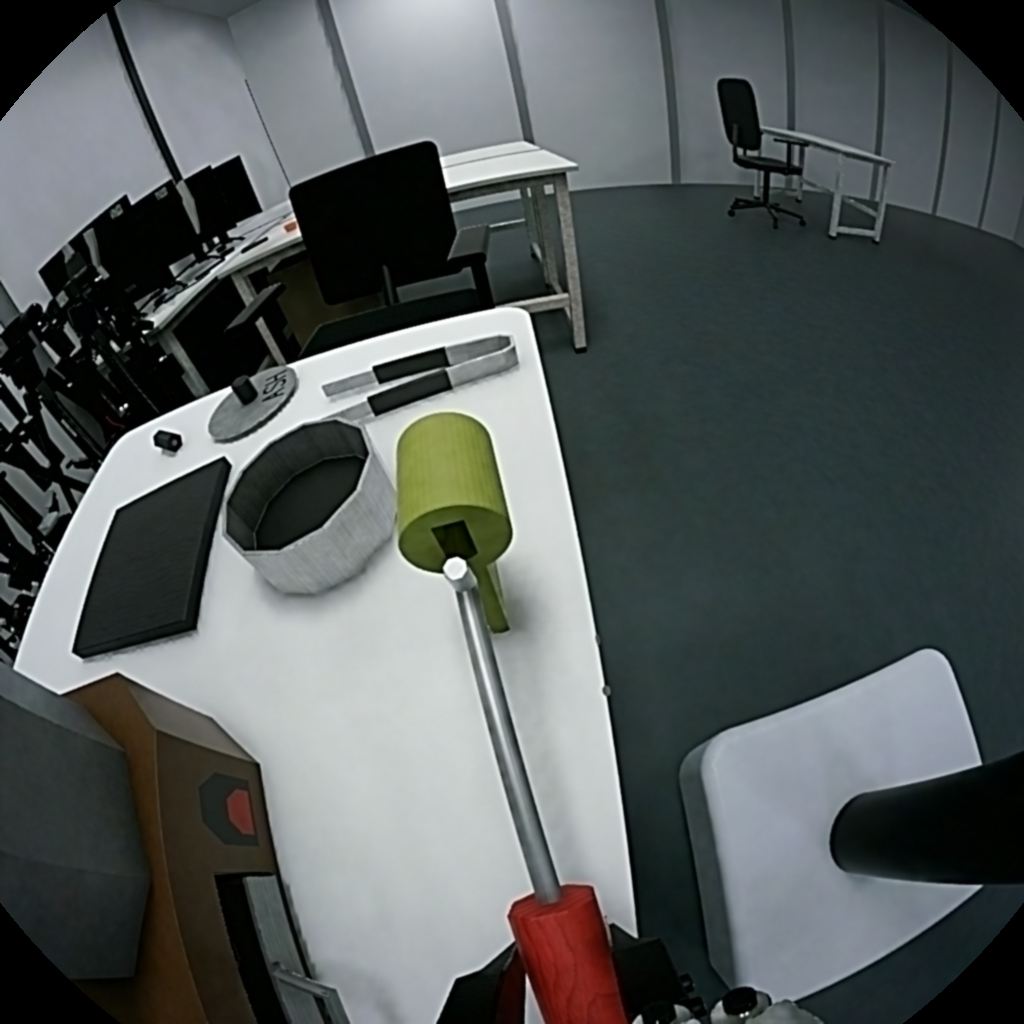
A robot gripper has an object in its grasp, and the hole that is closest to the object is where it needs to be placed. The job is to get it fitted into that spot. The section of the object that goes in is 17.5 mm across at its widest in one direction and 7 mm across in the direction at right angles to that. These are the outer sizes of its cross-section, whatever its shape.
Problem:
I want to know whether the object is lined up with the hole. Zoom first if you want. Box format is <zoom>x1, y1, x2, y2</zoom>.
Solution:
<zoom>290, 470, 600, 780</zoom>
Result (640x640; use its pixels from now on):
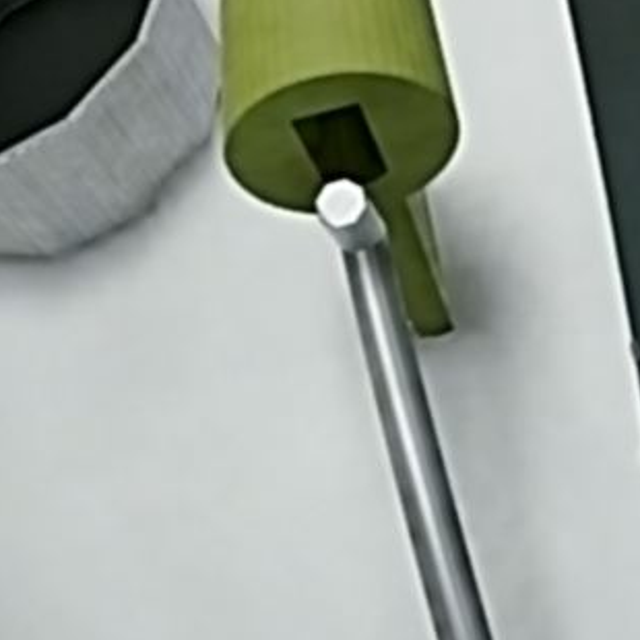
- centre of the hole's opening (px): (343, 150)
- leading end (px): (349, 203)
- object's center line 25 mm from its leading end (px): (387, 362)
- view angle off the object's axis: 65.6 degrees
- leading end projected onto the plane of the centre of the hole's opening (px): (341, 140)
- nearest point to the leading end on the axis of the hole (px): (351, 214)
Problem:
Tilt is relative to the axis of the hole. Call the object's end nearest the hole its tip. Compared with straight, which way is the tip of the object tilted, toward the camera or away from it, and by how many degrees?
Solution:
Toward the camera, 8.6°
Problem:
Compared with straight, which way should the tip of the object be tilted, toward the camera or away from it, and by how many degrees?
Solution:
Away from the camera, 8.6°
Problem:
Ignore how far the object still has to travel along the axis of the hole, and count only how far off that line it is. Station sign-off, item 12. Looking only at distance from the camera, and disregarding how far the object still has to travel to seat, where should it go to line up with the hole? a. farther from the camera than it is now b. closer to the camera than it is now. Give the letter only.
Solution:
a
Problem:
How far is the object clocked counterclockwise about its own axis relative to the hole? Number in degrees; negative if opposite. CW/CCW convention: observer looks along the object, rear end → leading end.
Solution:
-0.7
